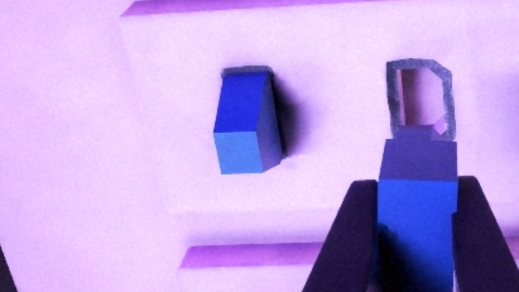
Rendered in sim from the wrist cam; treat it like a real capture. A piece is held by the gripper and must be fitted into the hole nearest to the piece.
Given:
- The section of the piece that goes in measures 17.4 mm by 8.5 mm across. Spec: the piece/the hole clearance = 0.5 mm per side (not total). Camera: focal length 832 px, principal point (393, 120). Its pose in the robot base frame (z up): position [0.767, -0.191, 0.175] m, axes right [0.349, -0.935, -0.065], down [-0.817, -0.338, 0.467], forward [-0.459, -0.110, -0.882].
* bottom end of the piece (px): (421, 172)
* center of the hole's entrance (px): (421, 107)
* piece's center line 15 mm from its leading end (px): (418, 211)
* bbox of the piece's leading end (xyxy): [396, 125, 446, 216]
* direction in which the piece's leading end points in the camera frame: [0.06, -0.36, 0.93]
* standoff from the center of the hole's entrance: 34.3 mm
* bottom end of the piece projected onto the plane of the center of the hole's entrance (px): (427, 87)
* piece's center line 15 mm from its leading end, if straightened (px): (418, 221)
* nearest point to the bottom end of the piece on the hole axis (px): (414, 194)
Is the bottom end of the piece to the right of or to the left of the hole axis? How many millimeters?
0.8 mm right
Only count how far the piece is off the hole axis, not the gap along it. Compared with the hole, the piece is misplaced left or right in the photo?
Right
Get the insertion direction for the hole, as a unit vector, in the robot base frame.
[0.00, 0.00, -1.00]
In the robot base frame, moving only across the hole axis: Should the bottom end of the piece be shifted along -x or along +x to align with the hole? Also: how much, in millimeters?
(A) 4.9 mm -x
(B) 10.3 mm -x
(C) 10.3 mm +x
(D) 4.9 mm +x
A
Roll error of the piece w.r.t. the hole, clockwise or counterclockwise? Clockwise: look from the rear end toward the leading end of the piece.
clockwise
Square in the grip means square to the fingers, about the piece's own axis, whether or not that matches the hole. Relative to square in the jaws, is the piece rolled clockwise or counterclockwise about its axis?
clockwise
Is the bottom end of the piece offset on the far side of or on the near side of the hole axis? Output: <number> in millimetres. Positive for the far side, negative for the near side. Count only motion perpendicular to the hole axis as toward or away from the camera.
-4.9
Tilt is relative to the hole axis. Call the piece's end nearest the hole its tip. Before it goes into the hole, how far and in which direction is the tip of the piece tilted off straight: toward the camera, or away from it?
6.8° away from the camera
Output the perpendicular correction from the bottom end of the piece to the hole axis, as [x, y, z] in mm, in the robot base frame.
[-4.9, -0.7, 0.0]
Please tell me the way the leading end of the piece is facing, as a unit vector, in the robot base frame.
[-0.11, -0.04, -0.99]
